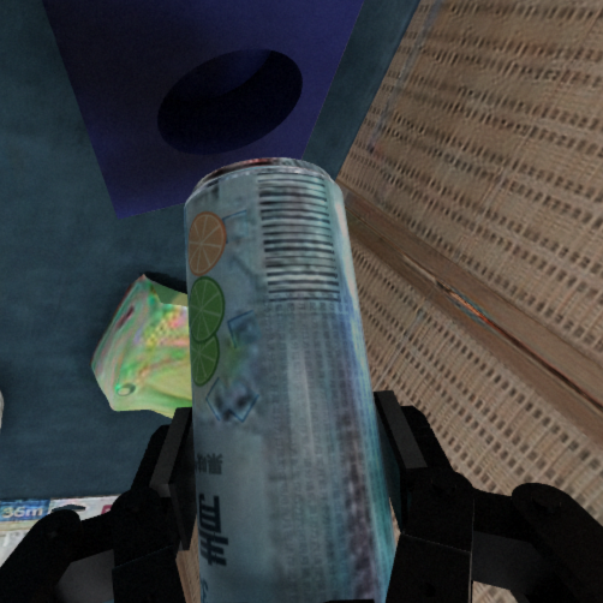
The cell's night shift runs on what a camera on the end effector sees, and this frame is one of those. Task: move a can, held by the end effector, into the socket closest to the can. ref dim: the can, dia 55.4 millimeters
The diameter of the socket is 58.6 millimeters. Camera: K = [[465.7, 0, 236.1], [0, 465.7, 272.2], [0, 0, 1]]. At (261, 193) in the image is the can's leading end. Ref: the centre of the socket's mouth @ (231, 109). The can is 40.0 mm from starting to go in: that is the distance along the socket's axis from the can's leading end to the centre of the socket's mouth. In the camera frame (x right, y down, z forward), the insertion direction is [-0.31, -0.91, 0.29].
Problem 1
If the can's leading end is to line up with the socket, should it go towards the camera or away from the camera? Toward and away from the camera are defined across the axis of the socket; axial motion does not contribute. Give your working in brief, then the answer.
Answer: Leading end at (261, 193), socket at (231, 109)
Gap along the axis ≈ 40.0 mm
Pushed straight in, it lands at (227, 103)
Its miss has a component of 6.9 px towards the camera
Scale that way ≈ 1.59 px/mm
Offset = 6.9 / 1.59 = 4.3 mm
=> away
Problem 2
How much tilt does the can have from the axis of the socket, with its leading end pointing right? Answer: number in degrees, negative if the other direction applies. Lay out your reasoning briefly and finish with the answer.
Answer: Leading end at (261, 193)
50 mm back along its center line: (274, 332)
If it were straight, that would be at (311, 325)
The difference has a component of 36.5 px left
At about 3.08 px/mm, that's 36.5 / 3.08 = 11.9 mm
Its rear end leans asin(11.9 / 50) = 14° that way, so its leading end points right
=> 14
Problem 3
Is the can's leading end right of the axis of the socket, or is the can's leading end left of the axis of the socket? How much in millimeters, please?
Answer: 0.7 mm left
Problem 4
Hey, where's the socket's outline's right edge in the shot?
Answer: (302, 78)
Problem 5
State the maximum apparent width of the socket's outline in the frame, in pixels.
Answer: 154
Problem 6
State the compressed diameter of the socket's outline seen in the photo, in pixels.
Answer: 93
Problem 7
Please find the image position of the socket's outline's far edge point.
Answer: (245, 146)
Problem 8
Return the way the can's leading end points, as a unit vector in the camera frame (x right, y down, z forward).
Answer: [-0.07, -0.95, 0.29]
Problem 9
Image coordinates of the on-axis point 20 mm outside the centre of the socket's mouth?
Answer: (247, 151)
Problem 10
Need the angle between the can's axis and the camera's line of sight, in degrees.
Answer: 64
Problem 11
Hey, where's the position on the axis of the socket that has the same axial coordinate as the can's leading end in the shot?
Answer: (264, 197)
